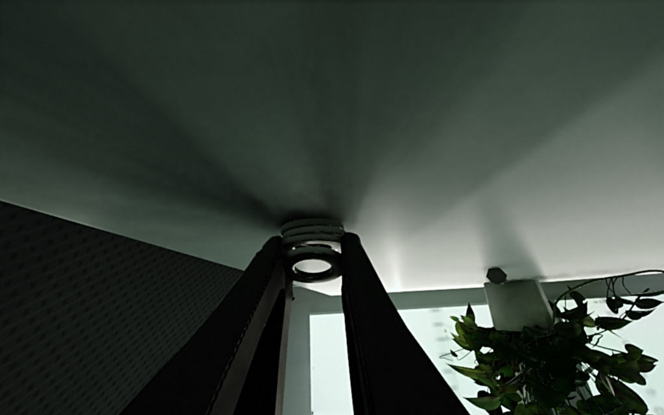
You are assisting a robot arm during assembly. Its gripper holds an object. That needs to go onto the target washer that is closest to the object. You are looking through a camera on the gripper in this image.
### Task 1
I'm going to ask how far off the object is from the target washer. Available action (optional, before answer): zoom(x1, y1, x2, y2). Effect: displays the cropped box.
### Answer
zoom(250, 180, 380, 310)
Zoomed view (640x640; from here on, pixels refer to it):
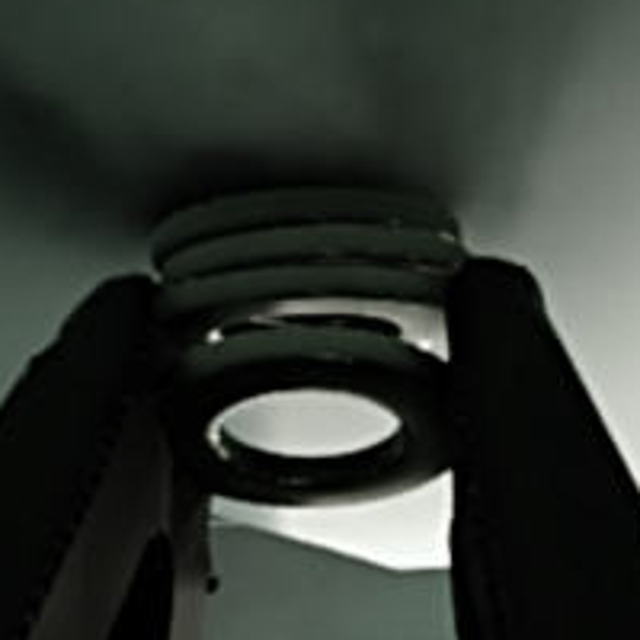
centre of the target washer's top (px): (309, 336)
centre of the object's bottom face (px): (310, 412)
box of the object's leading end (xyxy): [143, 322, 474, 483]
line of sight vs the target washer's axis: 78.0°
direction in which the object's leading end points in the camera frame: [-0.03, -0.74, 0.67]
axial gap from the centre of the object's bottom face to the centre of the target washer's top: 5 mm
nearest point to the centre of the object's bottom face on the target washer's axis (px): (311, 413)
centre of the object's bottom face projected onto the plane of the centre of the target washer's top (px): (309, 334)
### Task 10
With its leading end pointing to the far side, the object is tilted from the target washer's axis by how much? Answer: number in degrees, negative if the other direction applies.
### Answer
19.7
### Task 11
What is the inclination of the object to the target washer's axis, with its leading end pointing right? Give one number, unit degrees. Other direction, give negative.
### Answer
2.3
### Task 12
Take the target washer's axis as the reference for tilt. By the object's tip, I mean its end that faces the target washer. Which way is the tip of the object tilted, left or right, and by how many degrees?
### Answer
Right, 2.3 degrees
